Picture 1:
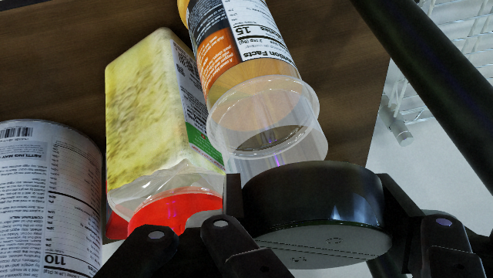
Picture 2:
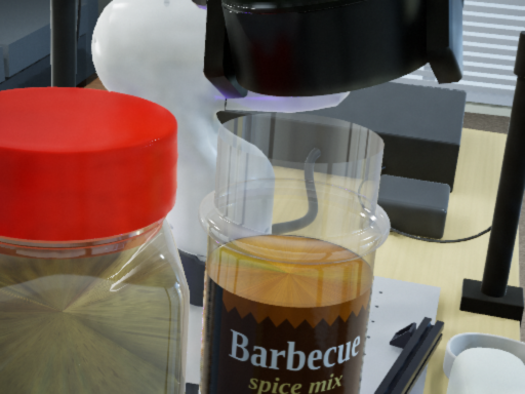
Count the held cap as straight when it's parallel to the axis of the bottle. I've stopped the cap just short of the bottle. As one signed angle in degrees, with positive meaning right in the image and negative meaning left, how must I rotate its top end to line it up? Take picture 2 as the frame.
14°

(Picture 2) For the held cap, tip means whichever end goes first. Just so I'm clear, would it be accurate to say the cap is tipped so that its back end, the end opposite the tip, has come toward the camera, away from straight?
Yes

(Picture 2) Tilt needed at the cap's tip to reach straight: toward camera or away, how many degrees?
Toward, 5°

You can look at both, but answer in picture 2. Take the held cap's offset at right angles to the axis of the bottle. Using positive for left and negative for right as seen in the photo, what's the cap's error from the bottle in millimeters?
-7.3 mm

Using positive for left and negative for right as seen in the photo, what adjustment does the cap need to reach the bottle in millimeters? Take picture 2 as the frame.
+7.3 mm

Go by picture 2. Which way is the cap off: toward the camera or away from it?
Away from the camera, 2.8 mm.

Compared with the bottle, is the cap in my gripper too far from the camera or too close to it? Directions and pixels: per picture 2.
It's too far from the camera.

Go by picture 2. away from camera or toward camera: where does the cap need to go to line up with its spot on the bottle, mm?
toward camera, 2.8 mm
